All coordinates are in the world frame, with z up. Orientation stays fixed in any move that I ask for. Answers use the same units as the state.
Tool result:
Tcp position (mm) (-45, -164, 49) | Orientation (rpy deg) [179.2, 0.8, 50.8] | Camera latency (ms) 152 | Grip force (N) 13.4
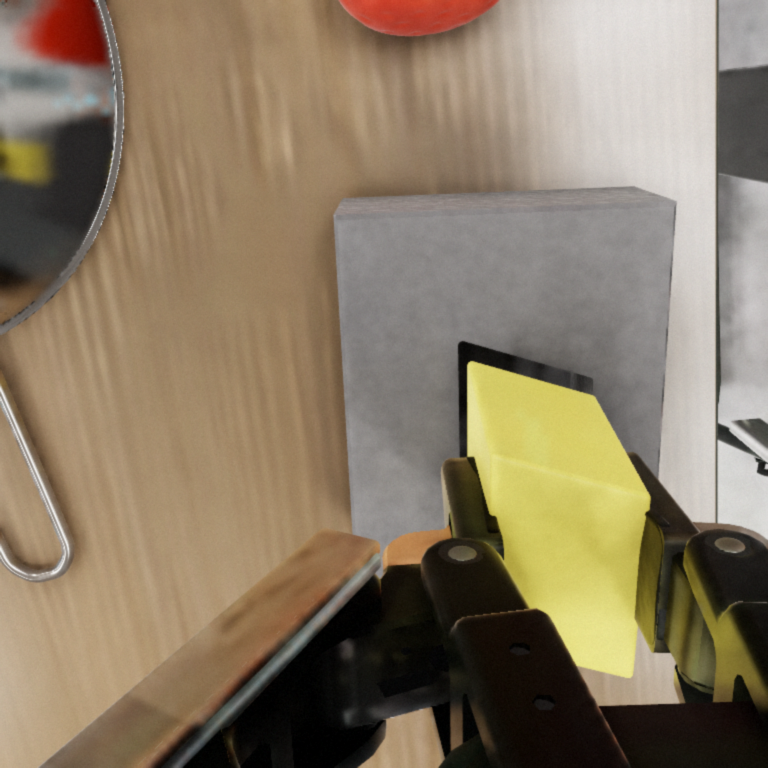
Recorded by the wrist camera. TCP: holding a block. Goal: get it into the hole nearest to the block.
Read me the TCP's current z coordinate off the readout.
49 mm
